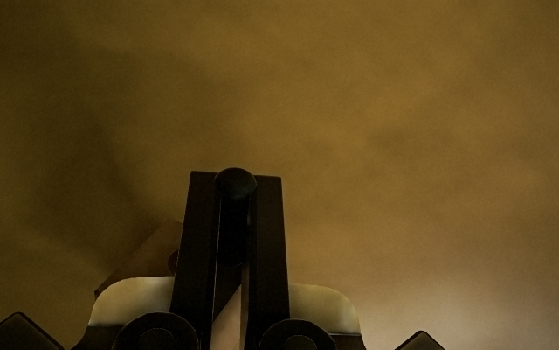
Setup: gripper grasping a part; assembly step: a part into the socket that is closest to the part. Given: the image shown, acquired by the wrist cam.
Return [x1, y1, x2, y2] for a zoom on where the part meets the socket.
[130, 120, 310, 300]
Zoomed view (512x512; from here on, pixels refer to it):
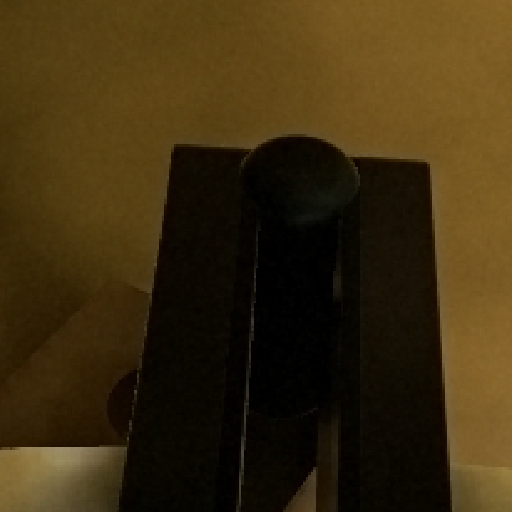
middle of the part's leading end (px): [279, 385]
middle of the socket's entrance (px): [168, 406]
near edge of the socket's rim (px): [163, 454]
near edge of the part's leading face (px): [278, 428]
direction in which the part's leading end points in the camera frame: [-0.13, 0.75, 0.65]
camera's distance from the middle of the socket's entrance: 12.3 cm
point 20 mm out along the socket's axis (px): [173, 223]
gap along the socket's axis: 1.3 mm
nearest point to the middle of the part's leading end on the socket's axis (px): [168, 395]
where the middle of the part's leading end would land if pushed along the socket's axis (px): [278, 396]
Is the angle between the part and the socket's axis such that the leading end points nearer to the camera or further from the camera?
further
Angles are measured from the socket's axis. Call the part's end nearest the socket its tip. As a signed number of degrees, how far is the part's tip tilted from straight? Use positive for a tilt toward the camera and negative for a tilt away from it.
-3°
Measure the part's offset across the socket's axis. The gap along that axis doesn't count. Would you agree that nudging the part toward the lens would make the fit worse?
No
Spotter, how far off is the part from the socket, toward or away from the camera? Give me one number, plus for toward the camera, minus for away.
-1.5 mm
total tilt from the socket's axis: 3 degrees
